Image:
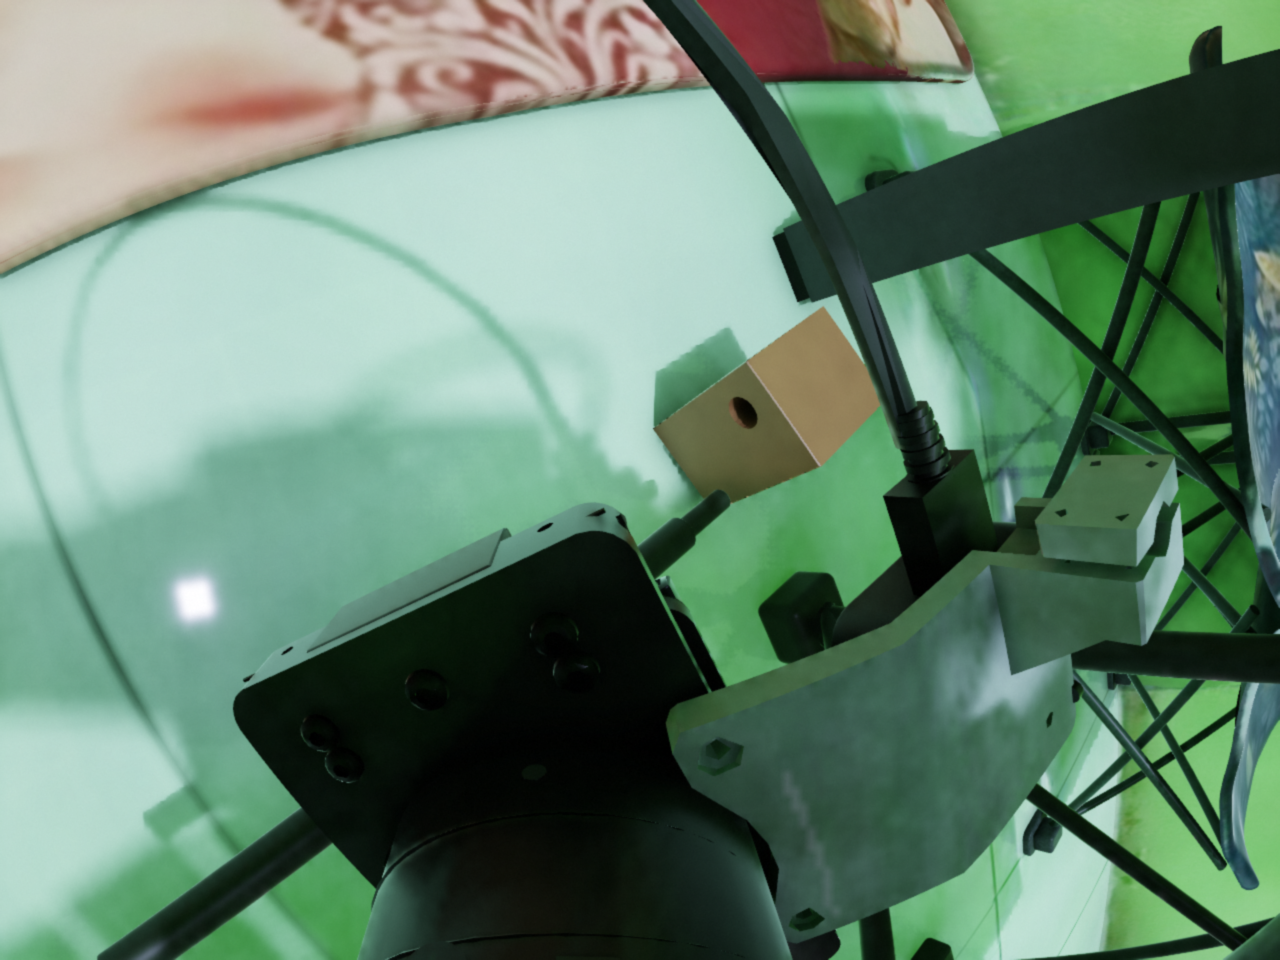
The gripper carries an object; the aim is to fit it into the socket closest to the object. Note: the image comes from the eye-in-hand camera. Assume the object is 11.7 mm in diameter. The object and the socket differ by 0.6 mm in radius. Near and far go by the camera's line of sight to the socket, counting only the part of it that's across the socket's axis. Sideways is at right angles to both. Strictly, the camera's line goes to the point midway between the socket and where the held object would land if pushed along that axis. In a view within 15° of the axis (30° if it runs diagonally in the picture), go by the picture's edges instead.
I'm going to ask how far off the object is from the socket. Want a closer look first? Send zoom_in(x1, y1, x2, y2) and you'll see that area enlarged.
zoom_in(630, 330, 870, 570)
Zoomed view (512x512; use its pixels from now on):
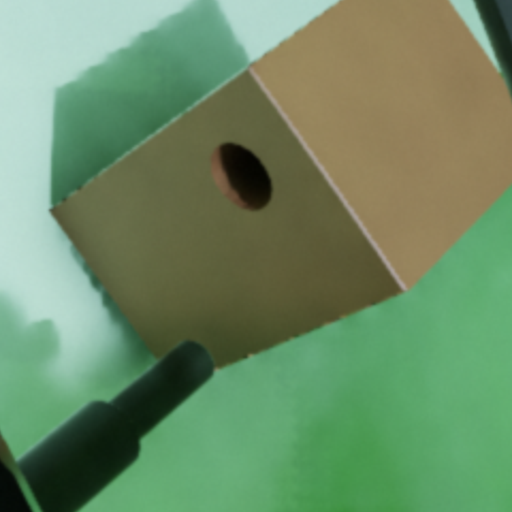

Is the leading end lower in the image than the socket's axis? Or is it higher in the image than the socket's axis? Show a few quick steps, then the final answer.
Leading end at (197, 358), socket at (240, 177)
Gap along the axis ≈ 23.2 mm
Pushed straight in, it lands at (280, 284)
Its miss has a component of 107.3 px down in the image
Scale that way ≈ 5.89 px/mm
Offset = 107.3 / 5.89 = 18.2 mm
Answer: lower

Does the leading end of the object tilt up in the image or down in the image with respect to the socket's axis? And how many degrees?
down, 1°

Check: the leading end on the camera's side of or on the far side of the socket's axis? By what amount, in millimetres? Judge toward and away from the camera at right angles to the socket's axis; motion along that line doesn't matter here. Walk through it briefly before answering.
Leading end at (197, 358), socket at (240, 177)
Gap along the axis ≈ 23.2 mm
Pushed straight in, it lands at (280, 284)
Its miss has a component of 39.5 px away from the camera
Scale that way ≈ 3.73 px/mm
Offset = 39.5 / 3.73 = 10.6 mm
Answer: far side, 10.6 mm

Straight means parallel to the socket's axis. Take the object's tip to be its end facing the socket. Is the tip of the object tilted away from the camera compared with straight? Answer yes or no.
yes

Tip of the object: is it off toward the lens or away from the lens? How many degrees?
Away from the lens, 6°

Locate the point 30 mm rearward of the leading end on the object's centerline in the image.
(81, 456)

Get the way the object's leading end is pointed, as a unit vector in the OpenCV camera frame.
[0.66, -0.48, 0.58]
